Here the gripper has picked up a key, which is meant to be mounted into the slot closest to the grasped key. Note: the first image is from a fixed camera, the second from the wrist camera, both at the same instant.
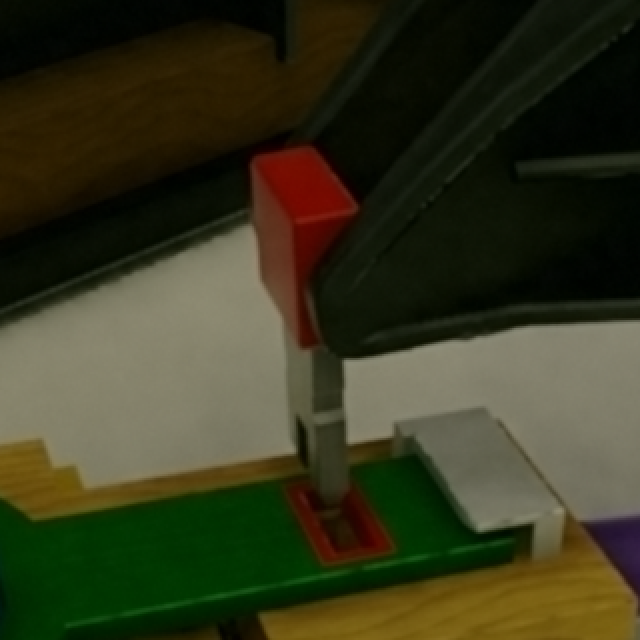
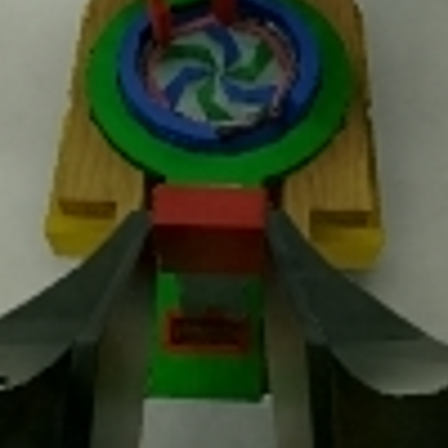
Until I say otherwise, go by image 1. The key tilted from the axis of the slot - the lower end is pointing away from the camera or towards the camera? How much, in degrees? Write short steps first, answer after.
Lower end at (320, 482)
50 mm back along its center line: (304, 194)
If it were straight, that would be at (320, 188)
The difference has a component of 5.8 px towards the camera
At about 2.97 px/mm, that's 5.8 / 2.97 = 2.0 mm
Its tail end leans asin(2.0 / 50) = 2° that way, so its lower end points away from the camera
So: away, 2 degrees

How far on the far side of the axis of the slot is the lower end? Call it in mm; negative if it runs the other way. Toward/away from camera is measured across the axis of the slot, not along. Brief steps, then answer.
Image 1: lower end at (320, 482), slot at (337, 517)
Image 2: lower end at (214, 314), slot at (207, 331)
Let g be the gap along the axis, d the offset away from image 1's camera, and s the offset to the right in image 1
s ≈ -2.8 mm
In image 1 it looks 5.5 mm out along the axis: 0.82 g + 0.58 d = 5.5
In image 2 it looks 2.0 mm across the axis (right is positive): 0.93 d - 0.37 s = 2.0
Solving: g = 6.0 mm, d = 1.0 mm
So: +1.0

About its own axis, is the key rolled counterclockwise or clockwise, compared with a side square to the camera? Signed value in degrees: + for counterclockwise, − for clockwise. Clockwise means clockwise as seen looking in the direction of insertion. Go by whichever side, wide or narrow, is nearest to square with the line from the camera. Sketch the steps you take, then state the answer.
Across its lower end, its midline runs from (309, 485) to (330, 480)
Square to the camera, that would run from (309, 483) to (330, 482)
So it's rolled about 16° counterclockwise
So: +16

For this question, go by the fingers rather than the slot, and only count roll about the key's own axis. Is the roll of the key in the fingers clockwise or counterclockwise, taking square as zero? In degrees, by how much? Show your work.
Across its lower end, its midline runs from (309, 485) to (330, 480)
Square in the fingers, that would run from (310, 485) to (330, 480)
So it's rolled about 1° clockwise
So: clockwise, 1 degree
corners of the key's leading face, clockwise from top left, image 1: (296, 460), (316, 455), (344, 506), (323, 510)
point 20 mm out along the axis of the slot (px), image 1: (338, 411)
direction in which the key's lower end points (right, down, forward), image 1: [0.04, 0.79, 0.61]
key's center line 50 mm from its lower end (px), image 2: (209, 210)
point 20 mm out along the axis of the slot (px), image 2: (206, 303)
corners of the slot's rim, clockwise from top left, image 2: (173, 318), (241, 320), (241, 345), (172, 342)
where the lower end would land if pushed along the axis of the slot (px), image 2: (214, 323)
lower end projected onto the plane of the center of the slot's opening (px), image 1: (320, 514)

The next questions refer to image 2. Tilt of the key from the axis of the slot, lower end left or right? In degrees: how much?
right, 1 degree
